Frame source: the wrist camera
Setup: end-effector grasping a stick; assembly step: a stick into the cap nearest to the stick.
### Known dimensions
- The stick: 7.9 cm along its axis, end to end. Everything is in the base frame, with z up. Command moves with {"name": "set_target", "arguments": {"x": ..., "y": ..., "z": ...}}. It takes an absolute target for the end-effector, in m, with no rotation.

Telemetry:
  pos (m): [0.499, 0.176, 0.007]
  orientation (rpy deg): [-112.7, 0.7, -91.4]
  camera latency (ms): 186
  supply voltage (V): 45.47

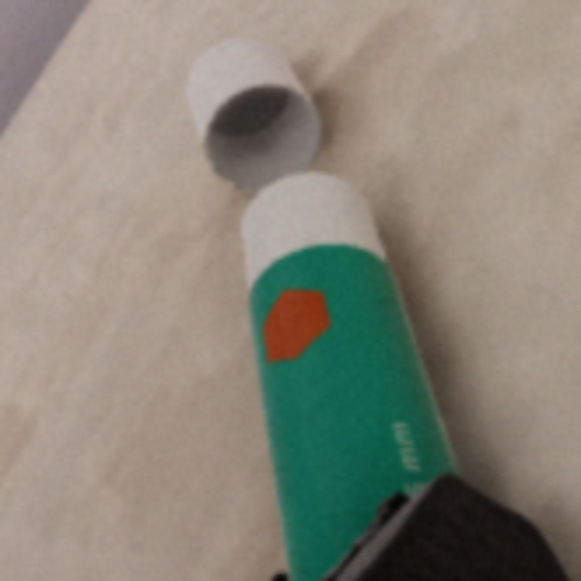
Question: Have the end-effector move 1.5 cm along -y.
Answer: {"name": "set_target", "arguments": {"x": 0.499, "y": 0.161, "z": 0.007}}
